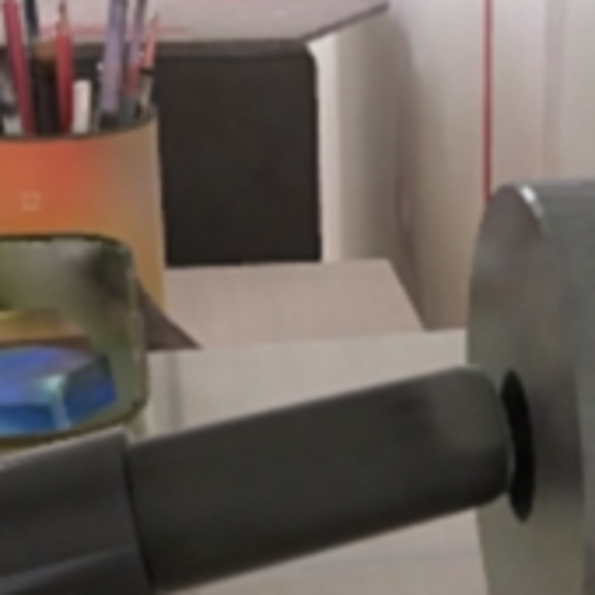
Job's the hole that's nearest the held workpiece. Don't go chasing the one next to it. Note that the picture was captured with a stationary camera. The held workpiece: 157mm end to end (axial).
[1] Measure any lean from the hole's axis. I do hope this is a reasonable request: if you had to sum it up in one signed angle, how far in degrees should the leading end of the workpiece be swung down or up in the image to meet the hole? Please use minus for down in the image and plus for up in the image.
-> -10°
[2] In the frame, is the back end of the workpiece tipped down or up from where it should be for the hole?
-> down
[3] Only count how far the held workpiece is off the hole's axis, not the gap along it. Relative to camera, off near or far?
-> Near
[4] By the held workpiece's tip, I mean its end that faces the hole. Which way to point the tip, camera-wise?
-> Away from the camera.
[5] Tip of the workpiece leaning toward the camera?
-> Yes
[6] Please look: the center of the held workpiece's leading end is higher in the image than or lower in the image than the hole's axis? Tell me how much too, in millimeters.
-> 1.9 mm higher
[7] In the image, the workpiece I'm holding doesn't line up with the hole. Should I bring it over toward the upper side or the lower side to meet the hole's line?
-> lower
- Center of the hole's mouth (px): [516, 446]
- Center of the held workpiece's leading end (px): [505, 425]
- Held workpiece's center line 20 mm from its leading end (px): [283, 483]
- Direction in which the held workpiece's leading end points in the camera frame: [0.96, -0.25, 0.16]
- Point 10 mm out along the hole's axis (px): [406, 454]
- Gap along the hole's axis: 1.5 mm
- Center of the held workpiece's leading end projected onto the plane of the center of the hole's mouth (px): [521, 423]
